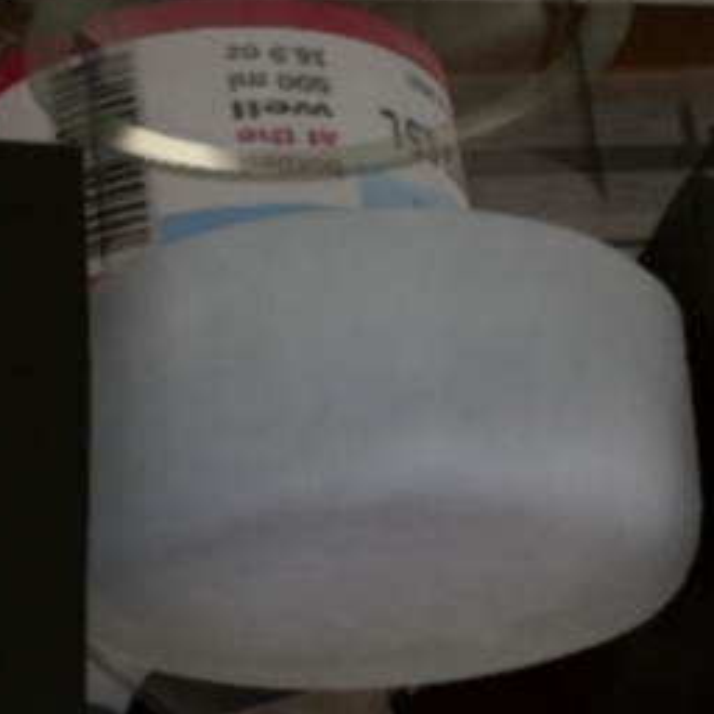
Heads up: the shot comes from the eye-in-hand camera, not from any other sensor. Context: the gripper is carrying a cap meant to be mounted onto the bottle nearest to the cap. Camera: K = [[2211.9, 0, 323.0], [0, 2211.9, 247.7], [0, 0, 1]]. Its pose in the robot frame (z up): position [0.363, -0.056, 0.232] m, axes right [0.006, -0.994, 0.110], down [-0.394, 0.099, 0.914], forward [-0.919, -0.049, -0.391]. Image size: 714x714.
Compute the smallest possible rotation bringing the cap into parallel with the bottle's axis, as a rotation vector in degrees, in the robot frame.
[3, -4, 0]
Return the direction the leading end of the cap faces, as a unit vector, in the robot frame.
[-0.07, -0.06, -1.00]
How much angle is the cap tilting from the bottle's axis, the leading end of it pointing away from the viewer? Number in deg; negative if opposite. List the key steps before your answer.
If it were straight, the cap would be seen about 70° from end-on
It's seen about 66° from end-on
Its back end leans 70 - 66 = 4° toward the viewer, so its leading end points away from the viewer
Final answer: 4
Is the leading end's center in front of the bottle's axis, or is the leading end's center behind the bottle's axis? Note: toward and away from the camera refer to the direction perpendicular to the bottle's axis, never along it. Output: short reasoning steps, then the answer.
Leading end at (359, 353), bottle at (356, 254)
Gap along the axis ≈ 3.8 mm
Pushed straight on, it lands at (349, 274)
Its miss has a component of 18.4 px away from the viewer
Scale that way ≈ 8.6 px/mm
Offset = 18.4 / 8.6 = 2.1 mm
Final answer: behind
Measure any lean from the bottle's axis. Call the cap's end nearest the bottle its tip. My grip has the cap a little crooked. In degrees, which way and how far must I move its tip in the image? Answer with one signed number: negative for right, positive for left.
3°
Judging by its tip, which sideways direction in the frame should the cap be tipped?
Left
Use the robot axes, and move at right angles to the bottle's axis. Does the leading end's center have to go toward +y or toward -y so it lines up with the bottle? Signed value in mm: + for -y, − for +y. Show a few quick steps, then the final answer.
Move to the right ≈ 0.4 mm, along [0.07, -1.00, 0.00]
Move away from the viewer ≈ -2.1 mm, along [-1.00, -0.07, 0.00]
y: 0.4 × -1.0 + -2.1 × -0.07 = -0.3 mm
Final answer: 0.3
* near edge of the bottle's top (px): (342, 144)
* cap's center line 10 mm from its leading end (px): (373, 569)
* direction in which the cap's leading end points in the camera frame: [-0.05, -0.89, 0.46]
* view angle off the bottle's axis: 67°
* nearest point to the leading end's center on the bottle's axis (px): (366, 335)
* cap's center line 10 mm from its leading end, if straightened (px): (386, 572)
